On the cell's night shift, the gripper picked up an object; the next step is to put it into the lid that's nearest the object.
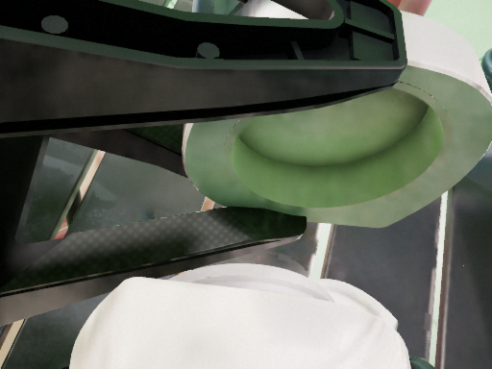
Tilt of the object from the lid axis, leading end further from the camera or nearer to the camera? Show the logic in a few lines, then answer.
If it were straight, the object would be seen about 71° from end-on
It's seen about 59° from end-on
Its back end leans 71 - 59 = 12° nearer to the camera, so its leading end points further from the camera
Final answer: Further

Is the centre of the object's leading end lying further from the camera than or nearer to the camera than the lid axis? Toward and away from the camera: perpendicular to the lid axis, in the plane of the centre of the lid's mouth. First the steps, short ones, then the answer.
Leading end at (238, 322), lid at (335, 156)
Gap along the axis ≈ 25.4 mm
Pushed straight in, it lands at (234, 201)
Its miss has a component of 36.5 px further from the camera
Scale that way ≈ 2.82 px/mm
Offset = 36.5 / 2.82 = 12.9 mm
Final answer: Further

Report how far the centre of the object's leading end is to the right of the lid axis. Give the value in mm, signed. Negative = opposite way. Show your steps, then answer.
Leading end at (238, 322), lid at (335, 156)
Gap along the axis ≈ 25.4 mm
Pushed straight in, it lands at (234, 201)
Its miss has a component of 104.3 px to the left
Scale that way ≈ 5.23 px/mm
Offset = 104.3 / 5.23 = 19.9 mm
Final answer: -19.9

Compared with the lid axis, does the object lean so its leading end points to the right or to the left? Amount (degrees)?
0 deg
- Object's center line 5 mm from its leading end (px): (238, 348)
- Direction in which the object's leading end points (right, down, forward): [-0.02, -0.72, 0.69]
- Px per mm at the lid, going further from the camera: 3.2
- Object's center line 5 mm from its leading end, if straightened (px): (238, 350)
